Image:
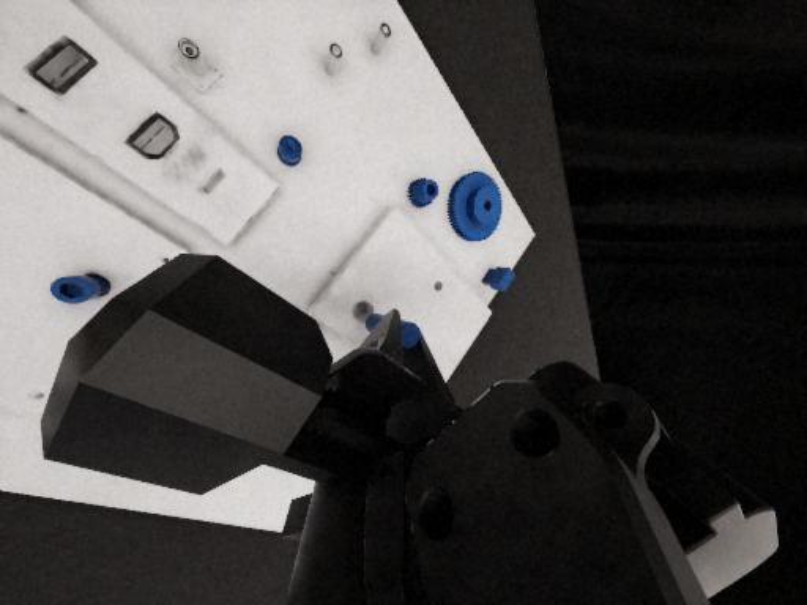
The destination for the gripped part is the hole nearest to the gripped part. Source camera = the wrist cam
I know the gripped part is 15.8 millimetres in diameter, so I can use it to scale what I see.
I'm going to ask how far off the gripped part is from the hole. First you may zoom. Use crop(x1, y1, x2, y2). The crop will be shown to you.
crop(310, 220, 470, 380)
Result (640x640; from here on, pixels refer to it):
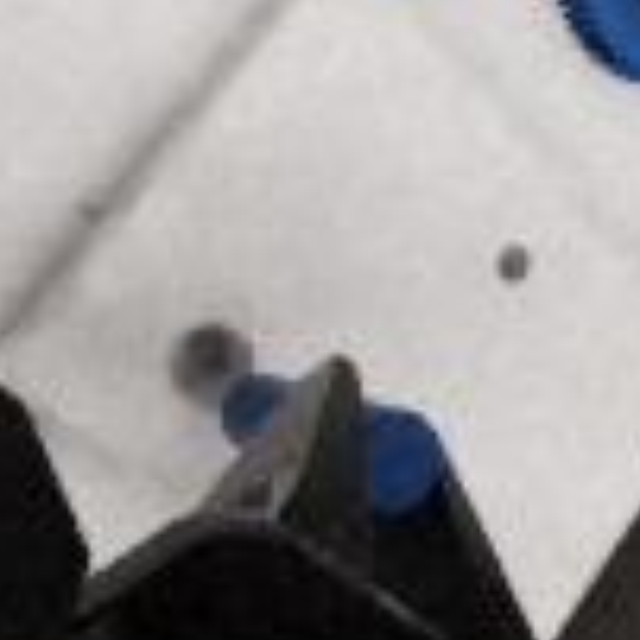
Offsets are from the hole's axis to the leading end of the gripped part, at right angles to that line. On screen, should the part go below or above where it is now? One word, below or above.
above
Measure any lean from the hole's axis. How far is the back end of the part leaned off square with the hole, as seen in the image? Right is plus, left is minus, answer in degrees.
3.1°
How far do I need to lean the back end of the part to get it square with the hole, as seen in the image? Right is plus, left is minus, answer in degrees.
-3.1°
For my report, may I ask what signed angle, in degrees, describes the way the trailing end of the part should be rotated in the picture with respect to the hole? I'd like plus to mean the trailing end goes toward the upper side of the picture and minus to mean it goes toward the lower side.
-6.2°
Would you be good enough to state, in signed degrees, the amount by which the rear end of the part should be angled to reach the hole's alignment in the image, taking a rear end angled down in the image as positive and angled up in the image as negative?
+6.2°
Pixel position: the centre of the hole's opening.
[213, 366]
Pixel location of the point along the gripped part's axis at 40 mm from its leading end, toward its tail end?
[366, 451]
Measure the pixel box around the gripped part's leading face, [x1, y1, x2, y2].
[219, 372, 296, 455]
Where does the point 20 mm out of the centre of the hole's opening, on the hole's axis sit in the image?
[250, 391]
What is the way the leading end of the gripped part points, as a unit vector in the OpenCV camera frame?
[-0.51, -0.07, 0.86]
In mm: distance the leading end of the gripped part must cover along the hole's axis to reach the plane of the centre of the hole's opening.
Can't tell exactly from this far: about 1 to 22 mm. A closer look would settle it.
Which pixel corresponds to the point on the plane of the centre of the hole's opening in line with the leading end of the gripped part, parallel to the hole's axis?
[234, 397]
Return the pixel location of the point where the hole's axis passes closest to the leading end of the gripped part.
[236, 382]
